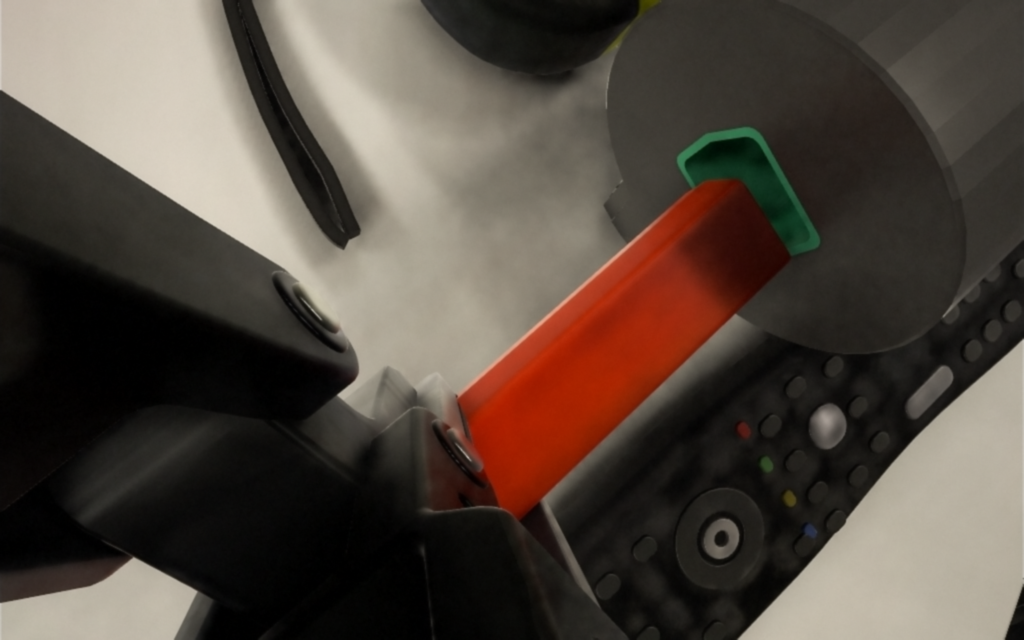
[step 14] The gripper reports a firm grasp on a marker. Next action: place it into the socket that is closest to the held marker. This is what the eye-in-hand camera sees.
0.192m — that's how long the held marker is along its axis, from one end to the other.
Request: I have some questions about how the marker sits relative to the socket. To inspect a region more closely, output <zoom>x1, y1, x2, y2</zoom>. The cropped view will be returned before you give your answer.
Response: <zoom>420, 30, 950, 560</zoom>
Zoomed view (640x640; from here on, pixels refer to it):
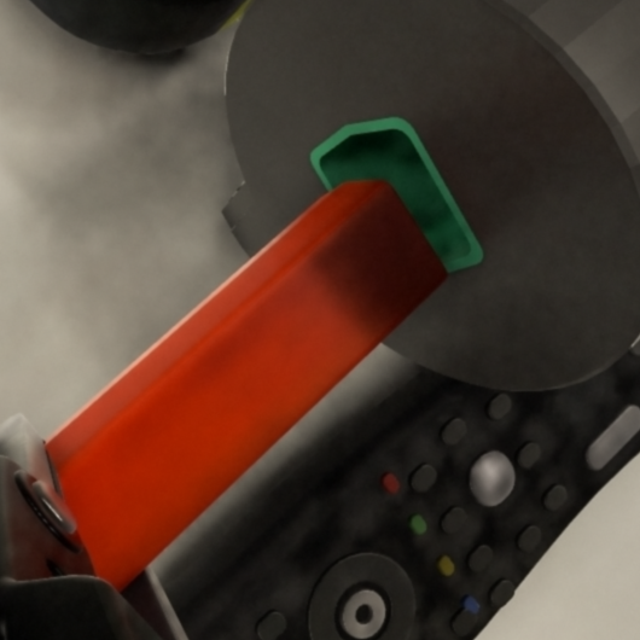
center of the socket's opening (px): (389, 203)
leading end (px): (381, 235)
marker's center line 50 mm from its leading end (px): (136, 459)
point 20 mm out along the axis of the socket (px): (295, 280)
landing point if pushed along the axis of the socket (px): (404, 216)
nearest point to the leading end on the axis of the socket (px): (367, 221)

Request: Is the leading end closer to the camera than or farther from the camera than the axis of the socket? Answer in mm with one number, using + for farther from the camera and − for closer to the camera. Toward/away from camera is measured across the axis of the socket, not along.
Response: -0.5

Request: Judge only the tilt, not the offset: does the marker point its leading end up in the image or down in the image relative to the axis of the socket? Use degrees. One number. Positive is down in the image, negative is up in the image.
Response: -3

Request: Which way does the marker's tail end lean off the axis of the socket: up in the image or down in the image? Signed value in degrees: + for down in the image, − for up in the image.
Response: 3

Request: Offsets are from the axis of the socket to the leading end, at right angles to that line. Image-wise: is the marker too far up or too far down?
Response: Too far down

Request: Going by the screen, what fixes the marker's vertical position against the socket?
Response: Bring it higher
